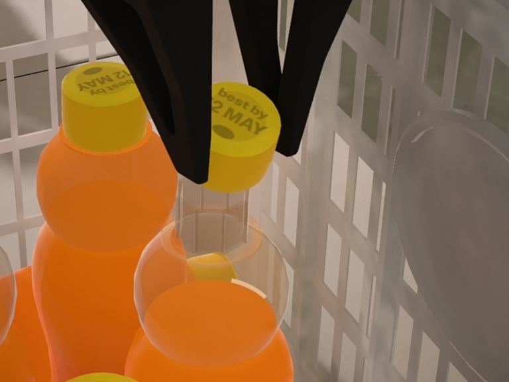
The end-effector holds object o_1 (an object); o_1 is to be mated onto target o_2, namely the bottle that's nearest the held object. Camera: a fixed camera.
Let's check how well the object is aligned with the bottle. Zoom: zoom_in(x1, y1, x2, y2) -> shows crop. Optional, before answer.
zoom_in(130, 50, 340, 260)
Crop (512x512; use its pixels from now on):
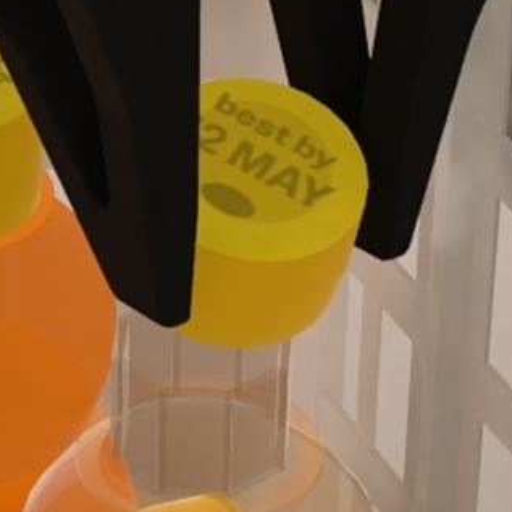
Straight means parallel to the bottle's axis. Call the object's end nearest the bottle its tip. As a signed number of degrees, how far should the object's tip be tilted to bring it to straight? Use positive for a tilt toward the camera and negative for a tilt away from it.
+19.2°
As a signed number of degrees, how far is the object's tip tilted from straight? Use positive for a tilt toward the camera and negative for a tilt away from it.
-19.2°
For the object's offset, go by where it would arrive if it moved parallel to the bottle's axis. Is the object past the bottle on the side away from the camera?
Yes
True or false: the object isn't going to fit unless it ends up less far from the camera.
True
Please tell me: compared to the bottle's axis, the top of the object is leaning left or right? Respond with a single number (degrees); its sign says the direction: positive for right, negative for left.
9.0
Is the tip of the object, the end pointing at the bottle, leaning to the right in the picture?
No
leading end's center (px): (228, 255)
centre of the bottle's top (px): (202, 343)
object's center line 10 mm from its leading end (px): (242, 206)
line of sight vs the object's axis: 37.9°
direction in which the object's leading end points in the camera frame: [-0.19, 0.57, 0.80]
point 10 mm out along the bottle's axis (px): (203, 275)
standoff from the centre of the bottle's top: 8 mm
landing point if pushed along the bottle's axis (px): (226, 310)
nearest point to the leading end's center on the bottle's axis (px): (203, 288)
